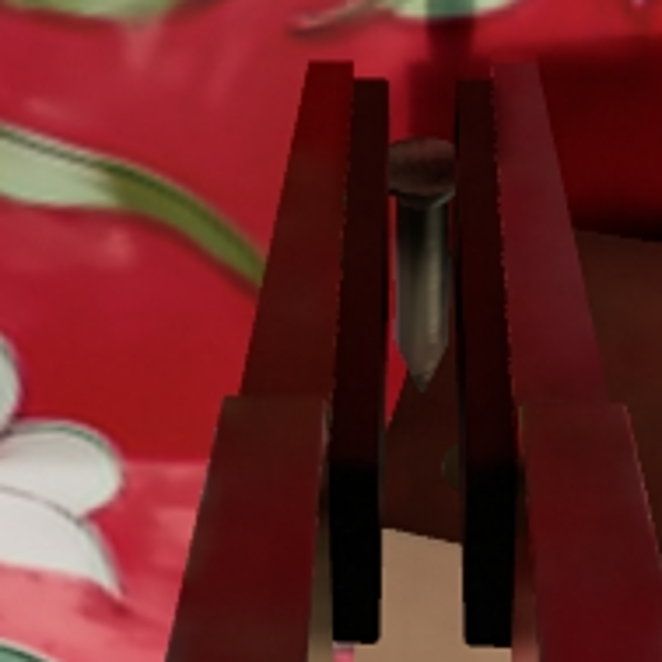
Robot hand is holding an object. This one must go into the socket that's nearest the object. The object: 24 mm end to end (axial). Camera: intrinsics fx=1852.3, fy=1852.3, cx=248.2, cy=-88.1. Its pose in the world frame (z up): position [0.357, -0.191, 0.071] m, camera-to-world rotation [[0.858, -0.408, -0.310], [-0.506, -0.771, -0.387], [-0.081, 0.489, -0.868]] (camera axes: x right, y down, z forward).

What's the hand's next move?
Shift the object 5.7 mm to the right and 6.1 mm nearer to the camera. Then guide it straight in.

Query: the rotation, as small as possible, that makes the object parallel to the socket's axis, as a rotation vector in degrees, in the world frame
[1, -1, 0]

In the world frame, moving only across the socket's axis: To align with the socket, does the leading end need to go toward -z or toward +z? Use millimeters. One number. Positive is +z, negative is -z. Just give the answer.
6.2

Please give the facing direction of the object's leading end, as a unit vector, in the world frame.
[-0.47, -0.88, 0.02]

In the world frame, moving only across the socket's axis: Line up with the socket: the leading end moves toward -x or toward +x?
+x

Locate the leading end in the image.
(421, 389)

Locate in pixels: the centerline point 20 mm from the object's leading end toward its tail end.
(421, 206)

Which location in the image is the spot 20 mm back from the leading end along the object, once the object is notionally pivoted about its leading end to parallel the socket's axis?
(421, 209)

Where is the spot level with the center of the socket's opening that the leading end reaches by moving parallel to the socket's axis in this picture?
(421, 414)
